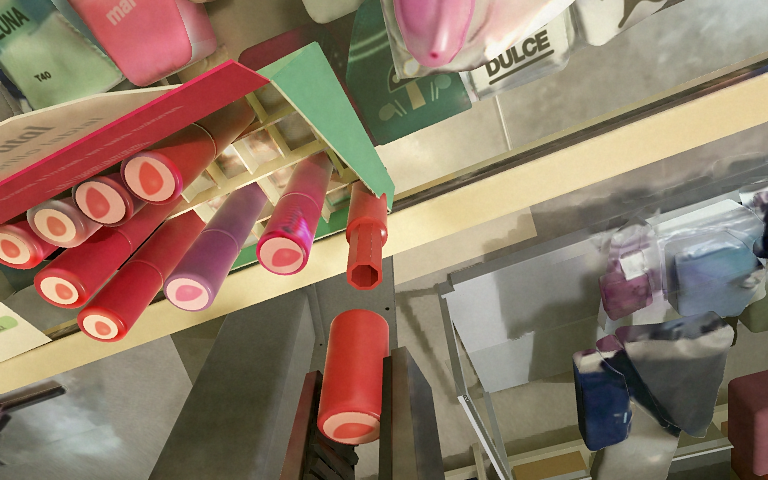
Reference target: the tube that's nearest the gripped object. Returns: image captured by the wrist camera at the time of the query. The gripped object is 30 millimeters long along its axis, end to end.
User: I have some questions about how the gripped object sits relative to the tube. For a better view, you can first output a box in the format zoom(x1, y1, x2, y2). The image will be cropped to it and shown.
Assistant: zoom(250, 230, 500, 480)
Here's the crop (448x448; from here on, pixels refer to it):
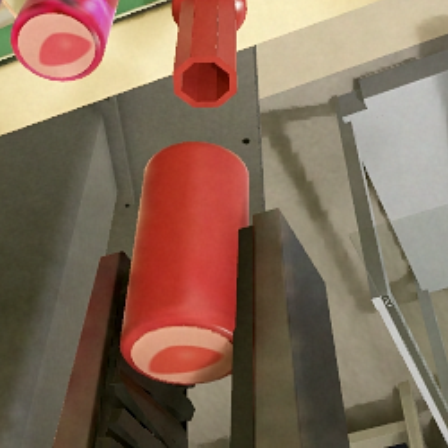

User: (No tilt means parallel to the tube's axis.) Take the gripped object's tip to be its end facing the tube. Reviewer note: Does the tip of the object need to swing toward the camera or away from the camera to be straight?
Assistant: The tip needs to swing 6° away from the camera.
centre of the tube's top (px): (205, 82)
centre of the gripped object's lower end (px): (196, 176)
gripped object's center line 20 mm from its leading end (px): (189, 286)
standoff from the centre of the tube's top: 25 mm
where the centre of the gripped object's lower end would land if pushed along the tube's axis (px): (202, 84)
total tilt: 6°
